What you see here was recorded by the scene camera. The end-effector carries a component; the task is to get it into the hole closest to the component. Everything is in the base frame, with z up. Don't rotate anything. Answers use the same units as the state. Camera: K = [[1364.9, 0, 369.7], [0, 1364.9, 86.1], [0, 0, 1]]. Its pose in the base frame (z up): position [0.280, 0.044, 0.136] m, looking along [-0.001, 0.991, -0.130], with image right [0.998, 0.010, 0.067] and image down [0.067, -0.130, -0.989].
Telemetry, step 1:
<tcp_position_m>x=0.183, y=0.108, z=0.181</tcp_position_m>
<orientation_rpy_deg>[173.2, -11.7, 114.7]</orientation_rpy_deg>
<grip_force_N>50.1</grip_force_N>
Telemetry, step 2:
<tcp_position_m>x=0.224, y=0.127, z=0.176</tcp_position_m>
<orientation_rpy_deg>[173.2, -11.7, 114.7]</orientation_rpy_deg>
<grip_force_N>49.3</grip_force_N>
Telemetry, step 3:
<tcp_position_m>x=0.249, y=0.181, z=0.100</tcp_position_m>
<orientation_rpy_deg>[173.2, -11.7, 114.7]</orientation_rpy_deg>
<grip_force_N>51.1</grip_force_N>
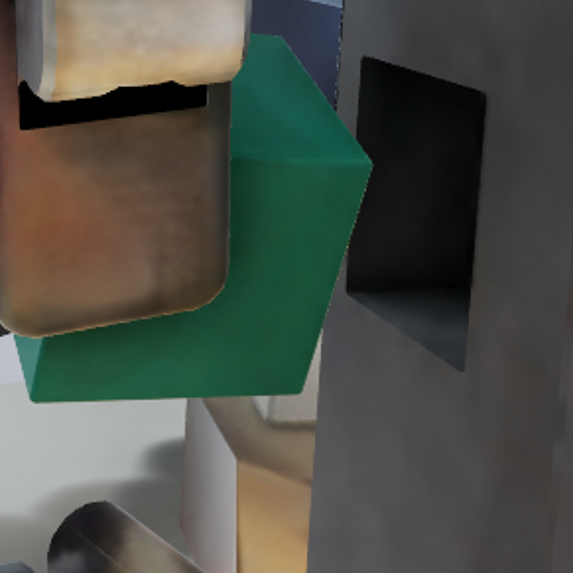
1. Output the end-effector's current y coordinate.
0.181

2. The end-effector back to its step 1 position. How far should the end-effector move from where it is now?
x=-0.066, y=-0.073, z=0.081

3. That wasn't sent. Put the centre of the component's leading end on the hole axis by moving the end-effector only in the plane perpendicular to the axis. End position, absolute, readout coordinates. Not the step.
x=0.249, y=0.181, z=0.100
